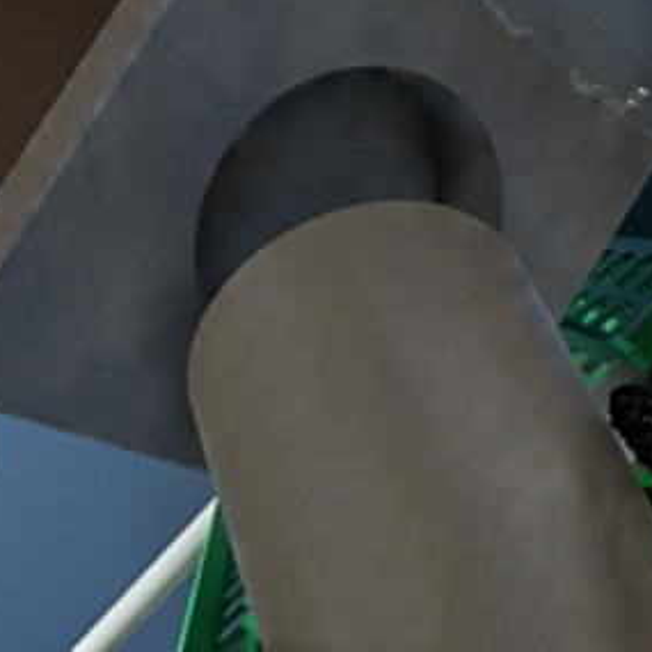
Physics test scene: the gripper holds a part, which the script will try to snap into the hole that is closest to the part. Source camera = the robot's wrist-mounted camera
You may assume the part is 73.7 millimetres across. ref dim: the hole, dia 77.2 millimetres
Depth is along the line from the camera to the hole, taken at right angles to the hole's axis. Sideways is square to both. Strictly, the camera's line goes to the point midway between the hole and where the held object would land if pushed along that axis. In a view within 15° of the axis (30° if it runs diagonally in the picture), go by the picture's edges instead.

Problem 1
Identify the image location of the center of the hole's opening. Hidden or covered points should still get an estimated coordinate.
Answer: x=364, y=233
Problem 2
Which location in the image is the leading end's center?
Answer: x=370, y=354
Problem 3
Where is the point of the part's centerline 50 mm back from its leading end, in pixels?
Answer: x=462, y=576
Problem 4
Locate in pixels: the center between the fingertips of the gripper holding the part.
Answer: x=473, y=509
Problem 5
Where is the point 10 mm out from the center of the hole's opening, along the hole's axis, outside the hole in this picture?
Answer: x=383, y=249
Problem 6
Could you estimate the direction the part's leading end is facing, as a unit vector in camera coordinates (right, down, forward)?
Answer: [-0.30, -0.43, 0.85]
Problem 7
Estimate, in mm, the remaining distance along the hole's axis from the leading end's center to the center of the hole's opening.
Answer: 19.3 mm
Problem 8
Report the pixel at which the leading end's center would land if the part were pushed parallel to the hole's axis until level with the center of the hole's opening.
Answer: x=335, y=314
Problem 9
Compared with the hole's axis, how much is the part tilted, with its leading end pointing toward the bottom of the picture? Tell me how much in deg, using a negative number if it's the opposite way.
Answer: -13.5
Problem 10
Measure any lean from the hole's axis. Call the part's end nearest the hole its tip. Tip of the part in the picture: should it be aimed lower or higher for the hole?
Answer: lower
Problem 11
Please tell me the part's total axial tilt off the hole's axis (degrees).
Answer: 13.8°
